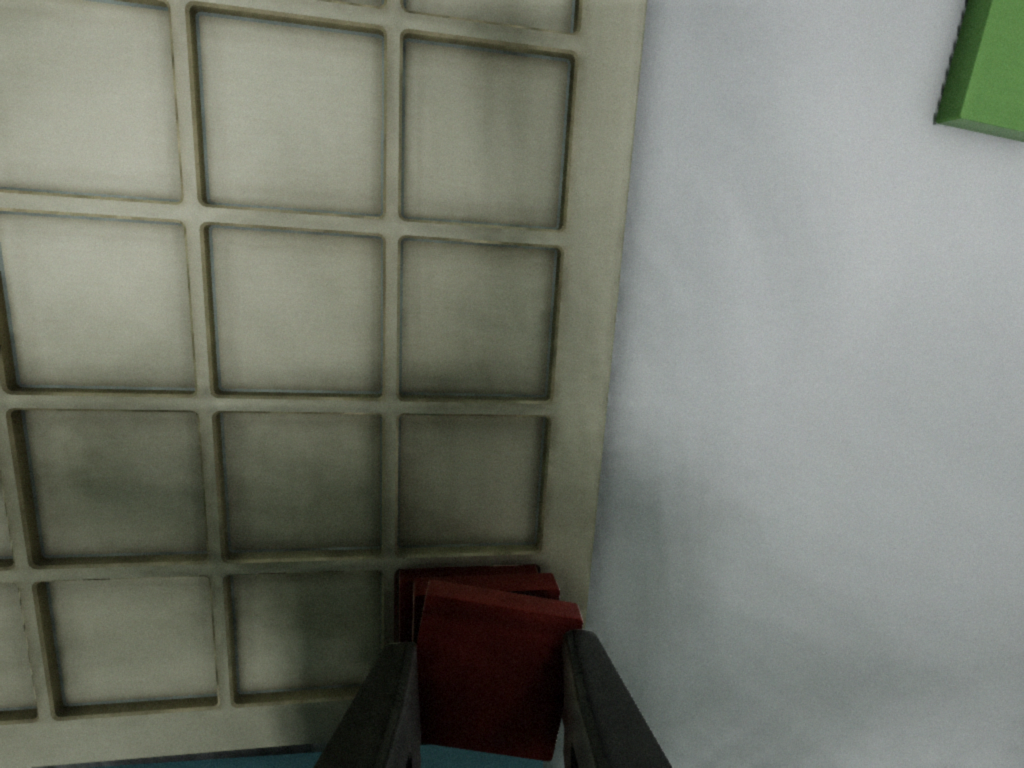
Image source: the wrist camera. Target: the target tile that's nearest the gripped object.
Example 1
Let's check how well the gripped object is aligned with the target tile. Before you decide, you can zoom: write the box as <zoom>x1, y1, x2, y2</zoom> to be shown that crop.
<zoom>330, 468, 630, 768</zoom>
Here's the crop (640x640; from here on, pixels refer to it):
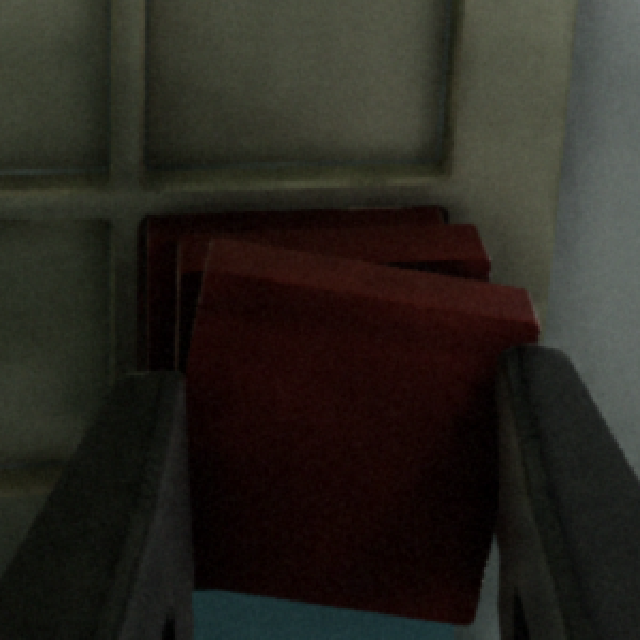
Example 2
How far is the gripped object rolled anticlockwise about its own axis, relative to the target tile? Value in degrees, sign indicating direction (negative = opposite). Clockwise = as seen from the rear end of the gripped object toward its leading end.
-8.2
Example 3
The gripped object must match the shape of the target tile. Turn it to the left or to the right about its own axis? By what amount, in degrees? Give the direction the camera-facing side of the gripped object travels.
Left, 8.2°
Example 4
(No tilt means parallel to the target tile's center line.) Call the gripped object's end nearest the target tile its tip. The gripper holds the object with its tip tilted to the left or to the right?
The tip is tilted to the right.
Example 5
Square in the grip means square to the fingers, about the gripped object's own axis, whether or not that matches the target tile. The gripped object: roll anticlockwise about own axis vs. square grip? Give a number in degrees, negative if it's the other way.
-12.1
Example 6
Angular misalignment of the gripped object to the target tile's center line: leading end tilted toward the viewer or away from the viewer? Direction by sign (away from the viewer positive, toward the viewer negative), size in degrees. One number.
7.3
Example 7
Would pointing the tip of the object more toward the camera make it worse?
No
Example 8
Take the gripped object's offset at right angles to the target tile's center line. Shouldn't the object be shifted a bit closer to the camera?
No
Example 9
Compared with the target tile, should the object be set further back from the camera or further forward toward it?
Further back
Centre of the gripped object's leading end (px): (342, 410)
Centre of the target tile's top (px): (331, 401)
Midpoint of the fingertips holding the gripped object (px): (342, 408)
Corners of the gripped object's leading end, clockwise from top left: (211, 234), (531, 287), (466, 577), (155, 531)
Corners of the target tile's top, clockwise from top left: (177, 270), (494, 256), (470, 518), (170, 544)
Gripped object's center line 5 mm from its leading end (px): (342, 451)
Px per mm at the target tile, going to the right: 12.4
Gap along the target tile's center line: 4.0 mm
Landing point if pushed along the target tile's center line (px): (335, 376)
